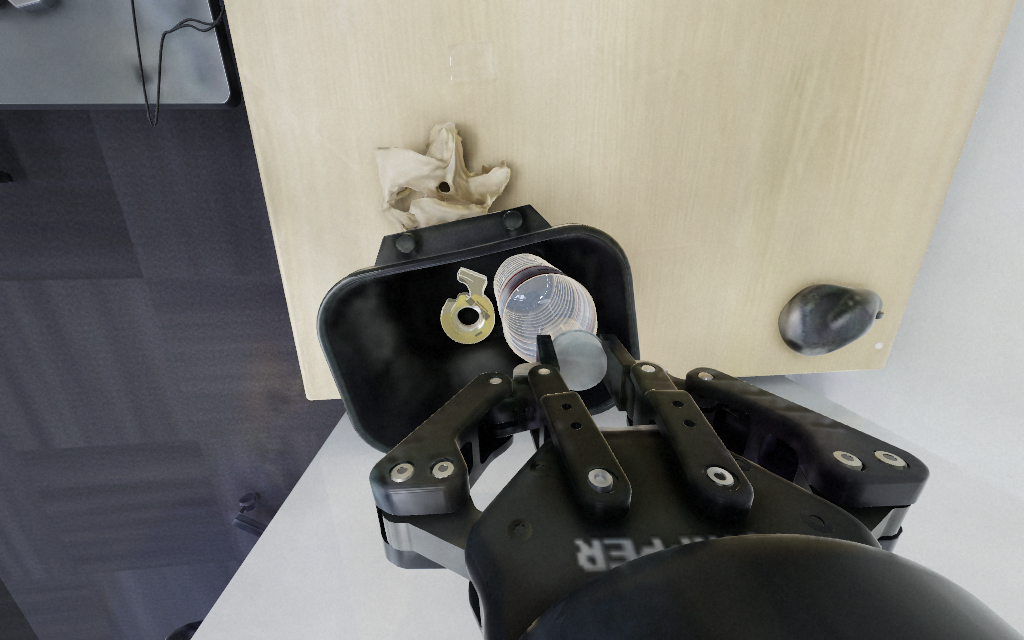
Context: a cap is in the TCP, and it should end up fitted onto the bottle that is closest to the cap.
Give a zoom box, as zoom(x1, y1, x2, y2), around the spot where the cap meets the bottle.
zoom(510, 330, 610, 430)
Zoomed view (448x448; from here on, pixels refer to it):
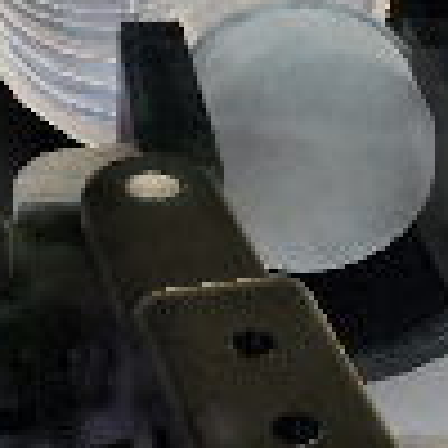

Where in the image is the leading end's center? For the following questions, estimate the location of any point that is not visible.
(292, 113)

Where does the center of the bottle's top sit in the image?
(260, 79)

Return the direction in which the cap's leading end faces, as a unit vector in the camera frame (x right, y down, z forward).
[0.00, -0.36, 0.93]

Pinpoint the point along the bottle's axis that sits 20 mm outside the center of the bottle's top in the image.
(309, 148)

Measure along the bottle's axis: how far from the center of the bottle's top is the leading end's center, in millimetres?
11.7 mm

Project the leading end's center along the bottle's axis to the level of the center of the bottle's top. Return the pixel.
(265, 75)

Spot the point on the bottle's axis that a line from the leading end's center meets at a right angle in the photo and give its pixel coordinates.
(287, 117)

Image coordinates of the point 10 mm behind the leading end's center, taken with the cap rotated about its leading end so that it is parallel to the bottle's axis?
(318, 151)

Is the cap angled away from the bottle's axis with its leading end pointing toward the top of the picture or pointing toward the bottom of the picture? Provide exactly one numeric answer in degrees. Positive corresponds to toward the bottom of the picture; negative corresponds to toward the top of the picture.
-4

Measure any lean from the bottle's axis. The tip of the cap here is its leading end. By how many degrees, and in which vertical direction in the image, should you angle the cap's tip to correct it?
4° down

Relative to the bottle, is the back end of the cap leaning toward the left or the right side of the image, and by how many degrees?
Toward the left side, 6 degrees

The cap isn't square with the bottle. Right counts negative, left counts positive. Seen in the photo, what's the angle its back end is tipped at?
6°

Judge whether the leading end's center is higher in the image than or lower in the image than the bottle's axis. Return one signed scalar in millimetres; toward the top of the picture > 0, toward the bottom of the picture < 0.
0.5
